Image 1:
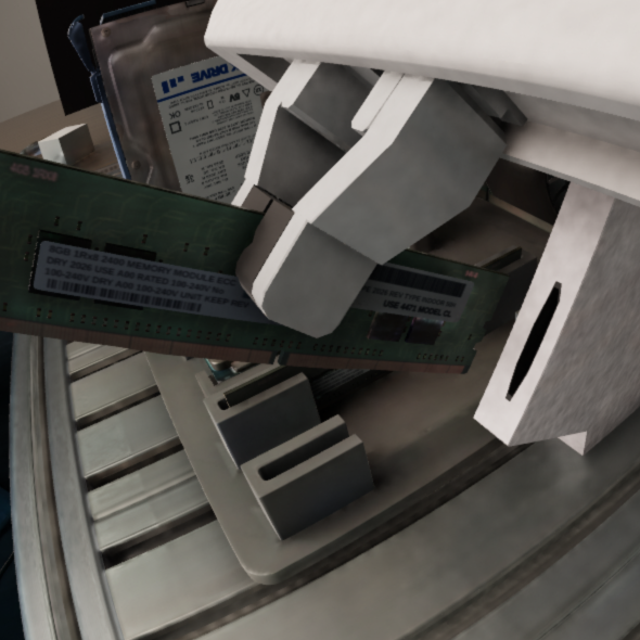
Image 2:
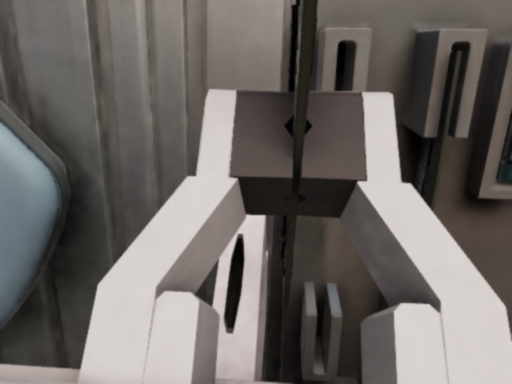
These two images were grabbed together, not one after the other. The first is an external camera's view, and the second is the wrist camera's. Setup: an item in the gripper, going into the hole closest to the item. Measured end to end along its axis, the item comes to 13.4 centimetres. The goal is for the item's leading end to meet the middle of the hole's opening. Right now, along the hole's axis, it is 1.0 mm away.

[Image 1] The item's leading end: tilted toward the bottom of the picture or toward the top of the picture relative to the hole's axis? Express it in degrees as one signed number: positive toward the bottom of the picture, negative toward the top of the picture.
+2
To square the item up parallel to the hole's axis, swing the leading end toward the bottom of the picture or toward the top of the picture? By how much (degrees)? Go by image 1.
2° up
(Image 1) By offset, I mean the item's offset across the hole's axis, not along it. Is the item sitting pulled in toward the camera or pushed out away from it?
Pushed out away from the camera, 15.8 mm.
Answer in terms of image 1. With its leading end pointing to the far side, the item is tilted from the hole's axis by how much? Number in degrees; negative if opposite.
+1
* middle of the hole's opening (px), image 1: [533, 343]
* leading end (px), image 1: [486, 324]
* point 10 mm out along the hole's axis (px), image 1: [510, 342]
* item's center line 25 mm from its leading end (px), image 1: [422, 315]
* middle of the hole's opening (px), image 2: [235, 279]
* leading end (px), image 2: [285, 273]
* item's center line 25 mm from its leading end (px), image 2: [288, 234]
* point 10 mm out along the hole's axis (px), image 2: [233, 265]
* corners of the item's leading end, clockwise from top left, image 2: [284, 232], [288, 232], [286, 321], [281, 320]
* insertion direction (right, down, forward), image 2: [0.03, 0.62, 0.79]
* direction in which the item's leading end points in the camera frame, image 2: [0.03, 0.59, 0.81]
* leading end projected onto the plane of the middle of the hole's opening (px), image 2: [285, 274]
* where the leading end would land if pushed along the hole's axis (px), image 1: [488, 325]
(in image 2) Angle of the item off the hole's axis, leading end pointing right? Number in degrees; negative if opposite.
0
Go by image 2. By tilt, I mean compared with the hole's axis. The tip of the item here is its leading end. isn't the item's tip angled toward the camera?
no
